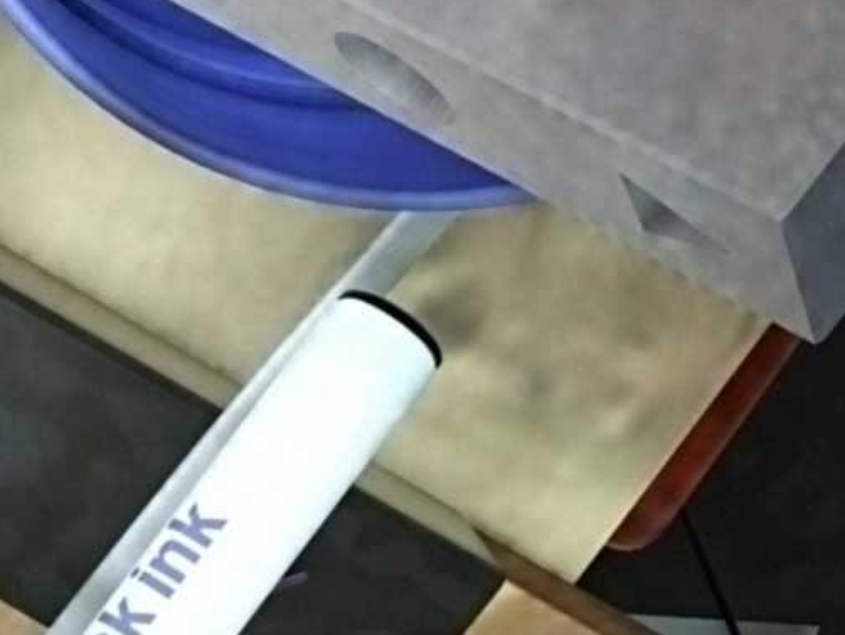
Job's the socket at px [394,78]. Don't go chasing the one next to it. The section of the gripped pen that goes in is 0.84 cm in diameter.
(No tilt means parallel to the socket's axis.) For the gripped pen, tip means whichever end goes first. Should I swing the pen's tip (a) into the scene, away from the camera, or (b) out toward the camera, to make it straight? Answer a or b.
b

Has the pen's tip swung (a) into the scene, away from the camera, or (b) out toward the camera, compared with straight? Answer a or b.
a

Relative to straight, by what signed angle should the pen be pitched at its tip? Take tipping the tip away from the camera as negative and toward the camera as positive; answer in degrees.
+6°

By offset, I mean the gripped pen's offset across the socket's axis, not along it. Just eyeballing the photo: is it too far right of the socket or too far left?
It's too far right.

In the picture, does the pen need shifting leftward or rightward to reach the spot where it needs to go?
It needs shifting leftward.

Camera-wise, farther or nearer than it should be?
Nearer

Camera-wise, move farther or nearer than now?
Farther
